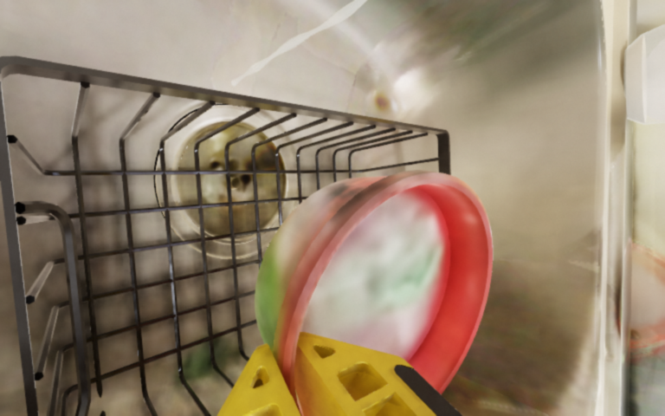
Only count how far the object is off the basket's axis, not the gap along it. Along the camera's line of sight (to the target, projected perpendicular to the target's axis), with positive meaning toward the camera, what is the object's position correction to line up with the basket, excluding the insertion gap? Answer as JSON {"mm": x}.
{"mm": -10}
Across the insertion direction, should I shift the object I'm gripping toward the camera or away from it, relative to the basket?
I should shift it away from the camera.
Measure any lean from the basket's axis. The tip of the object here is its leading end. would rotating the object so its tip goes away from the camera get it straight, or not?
no
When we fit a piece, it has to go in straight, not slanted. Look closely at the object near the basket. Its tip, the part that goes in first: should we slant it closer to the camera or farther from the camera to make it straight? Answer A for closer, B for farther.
A
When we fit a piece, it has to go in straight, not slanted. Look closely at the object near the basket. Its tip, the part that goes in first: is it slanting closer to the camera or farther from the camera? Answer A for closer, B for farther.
B
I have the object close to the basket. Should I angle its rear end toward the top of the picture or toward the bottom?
Top
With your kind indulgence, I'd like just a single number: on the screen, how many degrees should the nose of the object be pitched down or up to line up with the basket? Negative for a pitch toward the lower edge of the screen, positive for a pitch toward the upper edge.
-14°
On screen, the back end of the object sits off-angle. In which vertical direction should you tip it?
Up
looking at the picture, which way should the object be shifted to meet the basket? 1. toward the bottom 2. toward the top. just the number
2
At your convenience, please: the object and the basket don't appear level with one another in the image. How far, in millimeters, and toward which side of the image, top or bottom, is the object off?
Toward the bottom, 7 mm
